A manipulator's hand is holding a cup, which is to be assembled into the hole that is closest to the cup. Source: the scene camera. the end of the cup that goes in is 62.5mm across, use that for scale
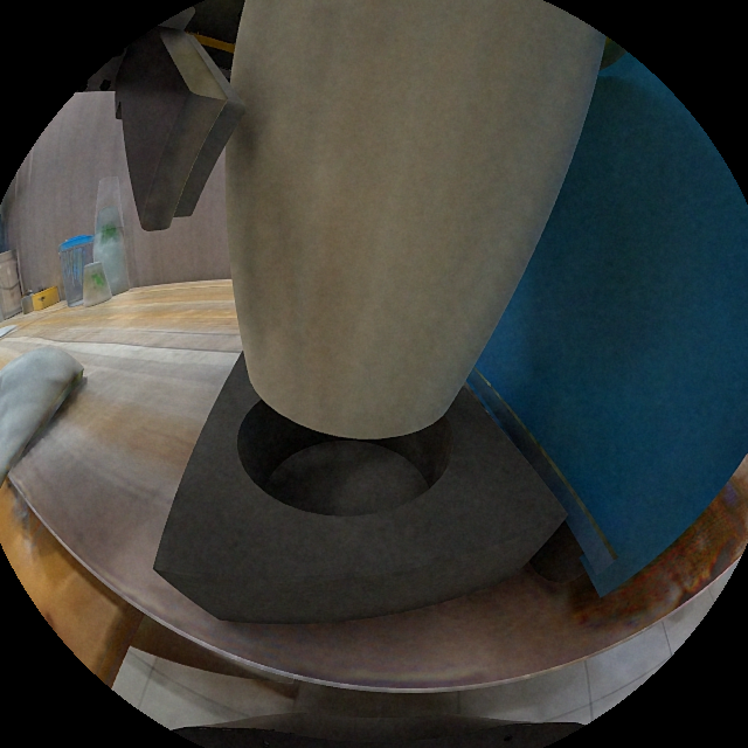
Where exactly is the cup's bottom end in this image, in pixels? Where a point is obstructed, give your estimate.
(352, 368)
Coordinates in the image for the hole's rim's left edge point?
(241, 422)
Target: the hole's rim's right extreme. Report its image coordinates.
(449, 422)
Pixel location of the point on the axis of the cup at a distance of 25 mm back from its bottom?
(368, 277)
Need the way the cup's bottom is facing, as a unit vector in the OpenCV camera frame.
[-0.18, 0.83, 0.53]
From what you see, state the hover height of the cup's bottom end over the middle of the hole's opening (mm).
17.2
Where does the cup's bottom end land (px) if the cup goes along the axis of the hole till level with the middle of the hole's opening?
(351, 420)
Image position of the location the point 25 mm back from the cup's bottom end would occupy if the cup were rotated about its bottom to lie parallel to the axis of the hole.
(354, 274)
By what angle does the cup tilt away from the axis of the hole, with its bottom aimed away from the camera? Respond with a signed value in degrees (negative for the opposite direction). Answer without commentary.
5
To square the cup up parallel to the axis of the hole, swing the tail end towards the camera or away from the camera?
Away
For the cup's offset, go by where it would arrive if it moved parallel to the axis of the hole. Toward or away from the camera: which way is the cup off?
Away from the camera
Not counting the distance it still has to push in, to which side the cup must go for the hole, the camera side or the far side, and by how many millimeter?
To the camera side, 2.1 mm.
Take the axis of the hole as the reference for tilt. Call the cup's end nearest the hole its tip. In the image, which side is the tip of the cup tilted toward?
Left
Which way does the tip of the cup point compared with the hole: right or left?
Left
